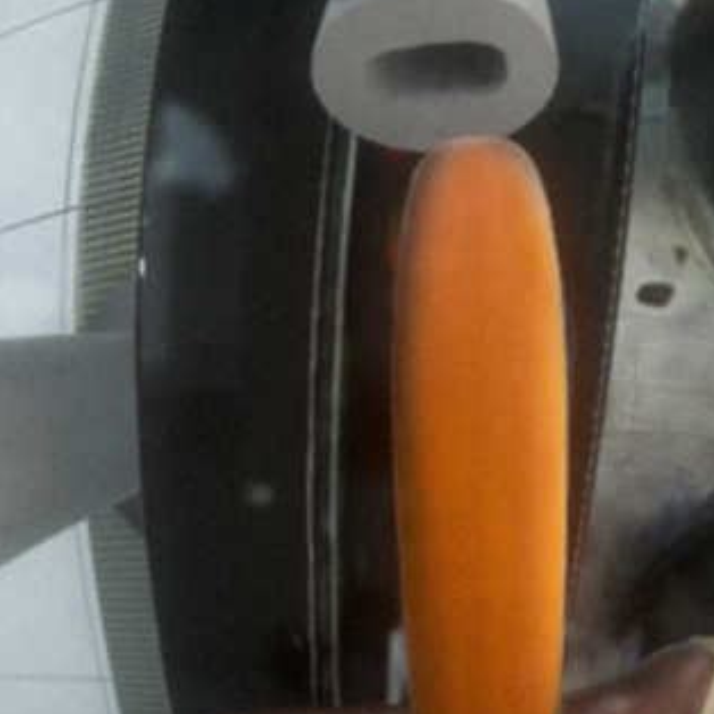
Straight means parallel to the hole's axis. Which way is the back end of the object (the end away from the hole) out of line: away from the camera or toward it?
Away from the camera

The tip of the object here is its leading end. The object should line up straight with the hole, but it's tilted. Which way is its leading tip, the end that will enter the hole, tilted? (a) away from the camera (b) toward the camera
b

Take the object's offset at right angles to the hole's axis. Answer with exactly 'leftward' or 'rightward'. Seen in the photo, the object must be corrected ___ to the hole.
leftward

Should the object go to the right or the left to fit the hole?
It should go to the left.

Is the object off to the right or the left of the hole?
It's off to the right.
